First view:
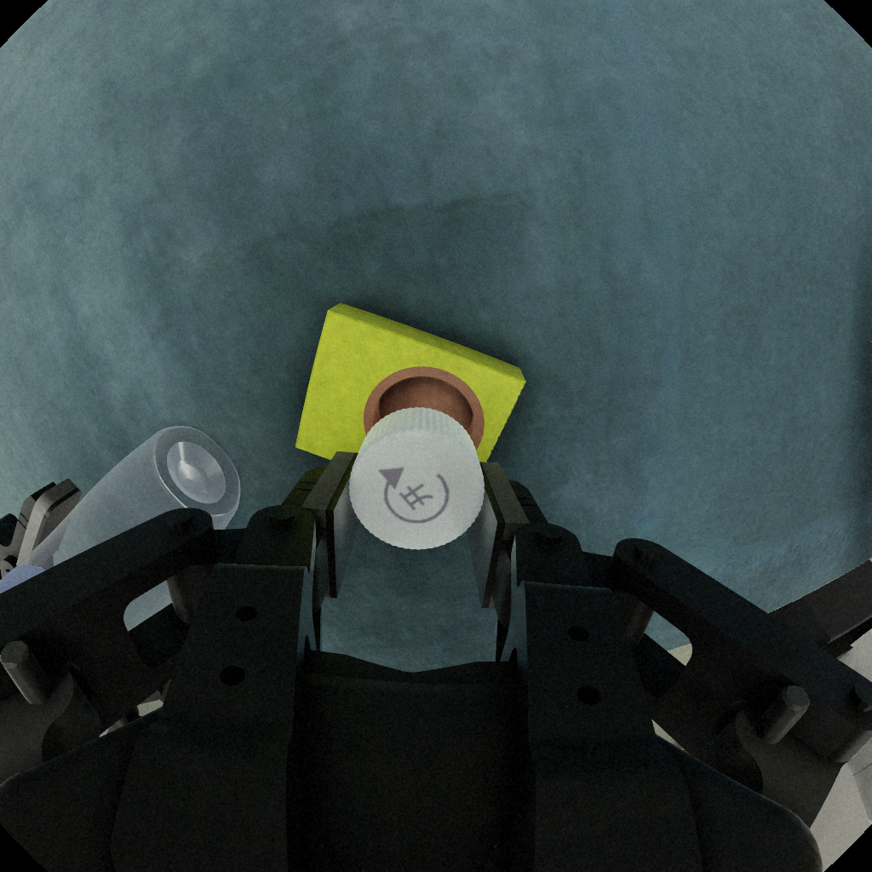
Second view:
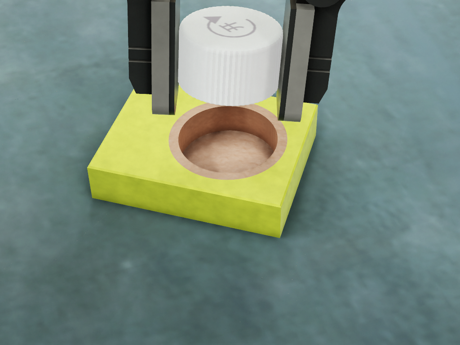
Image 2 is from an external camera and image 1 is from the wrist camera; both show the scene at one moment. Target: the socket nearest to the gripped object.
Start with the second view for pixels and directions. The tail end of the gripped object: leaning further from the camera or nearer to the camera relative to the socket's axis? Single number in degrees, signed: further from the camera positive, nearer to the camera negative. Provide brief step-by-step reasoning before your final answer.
If it were straight, the gripped object would be seen about 52° from end-on
It's seen about 61° from end-on
Its tail end leans 61 - 52 = 9° further from the camera, so its leading end points nearer to the camera
So: 9
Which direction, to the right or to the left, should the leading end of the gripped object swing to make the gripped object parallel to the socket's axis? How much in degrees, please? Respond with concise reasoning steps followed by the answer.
Leading end at [228, 80]
10 mm back along its center line: [230, 51]
If it were straight, that would be at [228, 54]
The difference has a component of 2.1 px to the right
At about 3.29 px/mm, that's 2.1 / 3.29 = 0.6 mm
Its tail end leans asin(0.6 / 10) = 3° that way, so its leading end points to the left
So: Right, 3 degrees
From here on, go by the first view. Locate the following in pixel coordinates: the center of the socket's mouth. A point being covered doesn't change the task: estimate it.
[423, 424]
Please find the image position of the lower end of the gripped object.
[418, 464]
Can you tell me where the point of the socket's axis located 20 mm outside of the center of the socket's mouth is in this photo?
[417, 456]
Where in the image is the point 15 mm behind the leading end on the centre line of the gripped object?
[416, 488]
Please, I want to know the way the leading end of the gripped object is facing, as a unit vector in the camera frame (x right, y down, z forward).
[-0.02, -0.32, 0.95]
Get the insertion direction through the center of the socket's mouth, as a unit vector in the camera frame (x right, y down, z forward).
[0.05, -0.46, 0.88]
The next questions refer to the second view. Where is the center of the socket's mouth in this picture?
[227, 138]
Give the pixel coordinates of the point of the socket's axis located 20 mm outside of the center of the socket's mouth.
[227, 90]
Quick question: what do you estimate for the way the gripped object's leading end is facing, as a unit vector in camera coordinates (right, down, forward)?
[-0.05, 0.82, 0.57]
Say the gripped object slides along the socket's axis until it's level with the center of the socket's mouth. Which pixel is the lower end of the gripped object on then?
[229, 138]
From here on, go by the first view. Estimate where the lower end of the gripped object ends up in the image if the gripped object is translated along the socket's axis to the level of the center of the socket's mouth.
[424, 424]
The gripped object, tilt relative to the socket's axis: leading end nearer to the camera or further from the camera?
Further
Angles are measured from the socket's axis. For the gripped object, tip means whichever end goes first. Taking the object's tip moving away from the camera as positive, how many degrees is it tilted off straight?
10°
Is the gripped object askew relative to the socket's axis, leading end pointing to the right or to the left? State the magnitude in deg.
Left, 3 degrees
